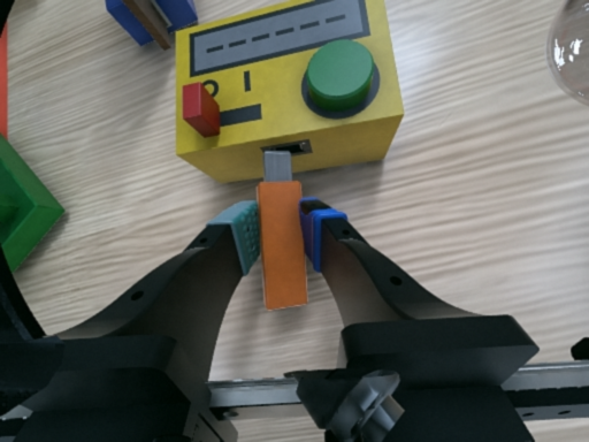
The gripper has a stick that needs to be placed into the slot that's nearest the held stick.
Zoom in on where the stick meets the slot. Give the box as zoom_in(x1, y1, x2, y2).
zoom_in(200, 80, 370, 250)
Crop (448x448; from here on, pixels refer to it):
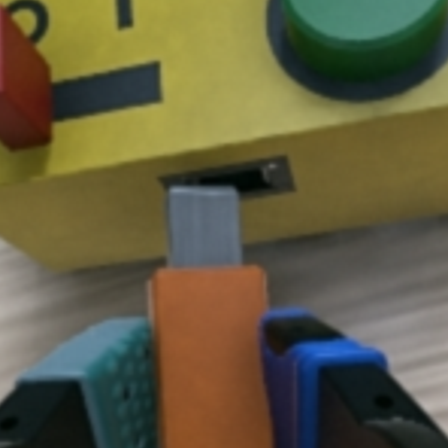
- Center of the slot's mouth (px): (229, 184)

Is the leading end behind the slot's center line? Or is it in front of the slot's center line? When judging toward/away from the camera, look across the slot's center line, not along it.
In front

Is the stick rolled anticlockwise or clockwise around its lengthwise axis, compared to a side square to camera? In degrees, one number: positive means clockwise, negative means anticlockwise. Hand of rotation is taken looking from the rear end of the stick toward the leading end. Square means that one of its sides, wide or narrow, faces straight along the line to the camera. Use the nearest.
10
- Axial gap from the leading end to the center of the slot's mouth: 5 mm
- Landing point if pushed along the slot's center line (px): (198, 164)

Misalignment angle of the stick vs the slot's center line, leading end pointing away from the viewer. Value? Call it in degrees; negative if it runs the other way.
-13

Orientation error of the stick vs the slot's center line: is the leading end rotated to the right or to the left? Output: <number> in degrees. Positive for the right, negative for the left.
1
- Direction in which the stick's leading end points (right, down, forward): [-0.06, -1.00, -0.05]
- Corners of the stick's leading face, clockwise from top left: (166, 185), (238, 185), (231, 192), (162, 193)
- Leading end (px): (200, 189)
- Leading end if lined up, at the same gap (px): (231, 207)

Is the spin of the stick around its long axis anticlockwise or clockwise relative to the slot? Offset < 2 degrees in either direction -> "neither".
Clockwise
